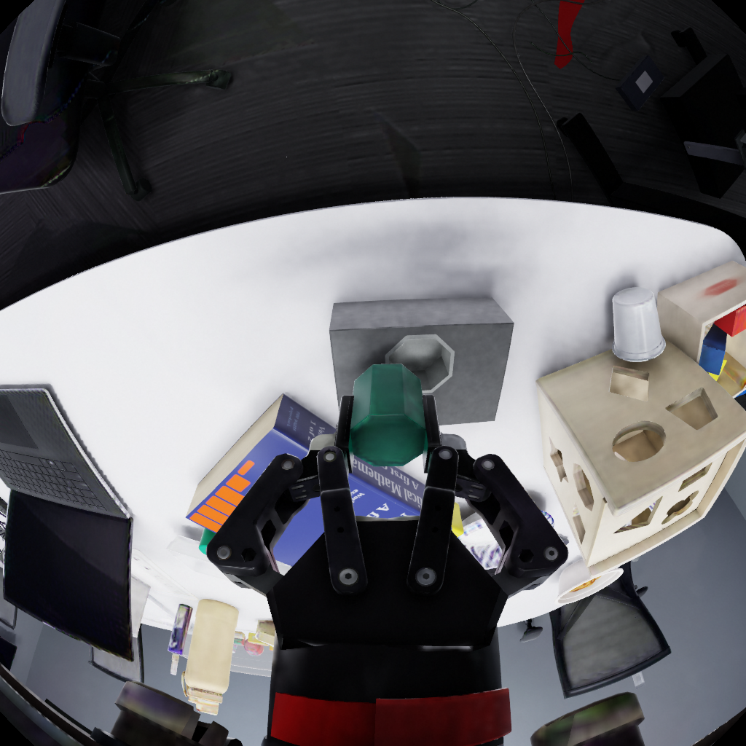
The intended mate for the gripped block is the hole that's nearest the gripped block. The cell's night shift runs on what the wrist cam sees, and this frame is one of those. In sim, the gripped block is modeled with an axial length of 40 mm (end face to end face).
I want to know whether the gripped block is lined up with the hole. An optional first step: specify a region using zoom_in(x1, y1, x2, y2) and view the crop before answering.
zoom_in(250, 300, 490, 540)
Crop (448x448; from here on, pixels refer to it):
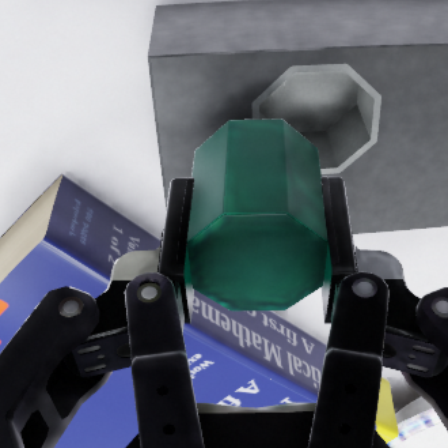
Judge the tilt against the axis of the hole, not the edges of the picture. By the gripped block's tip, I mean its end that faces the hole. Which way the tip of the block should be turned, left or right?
It should be turned to the left.
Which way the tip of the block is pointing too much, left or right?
It points too much to the right.
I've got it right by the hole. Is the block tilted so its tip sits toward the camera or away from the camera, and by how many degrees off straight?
Tip toward the camera, 2°
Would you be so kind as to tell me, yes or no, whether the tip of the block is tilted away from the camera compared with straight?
No
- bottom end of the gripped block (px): (256, 168)
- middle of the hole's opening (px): (317, 122)
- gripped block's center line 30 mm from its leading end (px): (257, 239)
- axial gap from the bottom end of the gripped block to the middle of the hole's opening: 0.0230 m
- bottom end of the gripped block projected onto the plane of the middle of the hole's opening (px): (251, 127)
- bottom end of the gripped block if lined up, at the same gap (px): (328, 163)
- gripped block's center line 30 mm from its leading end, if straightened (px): (264, 235)
